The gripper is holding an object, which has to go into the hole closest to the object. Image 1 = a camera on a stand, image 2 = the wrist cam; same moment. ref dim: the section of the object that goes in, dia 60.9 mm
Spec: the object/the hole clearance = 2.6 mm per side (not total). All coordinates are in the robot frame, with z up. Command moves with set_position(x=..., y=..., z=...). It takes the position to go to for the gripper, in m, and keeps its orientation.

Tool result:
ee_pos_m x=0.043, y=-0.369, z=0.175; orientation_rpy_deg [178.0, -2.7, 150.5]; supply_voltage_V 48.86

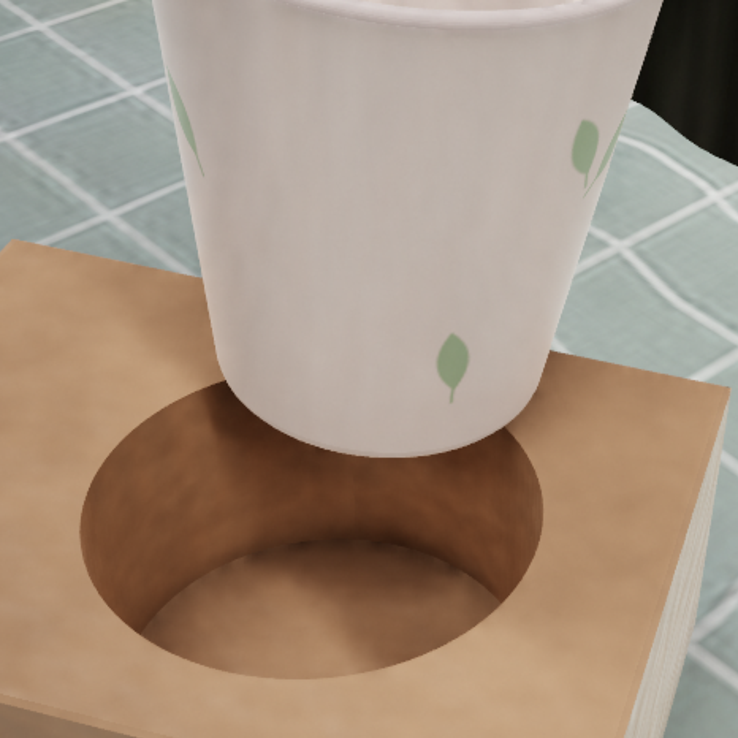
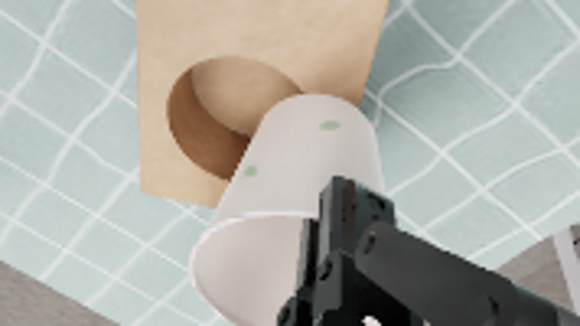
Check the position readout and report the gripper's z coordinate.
0.175
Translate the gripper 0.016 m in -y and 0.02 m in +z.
set_position(x=0.043, y=-0.385, z=0.195)
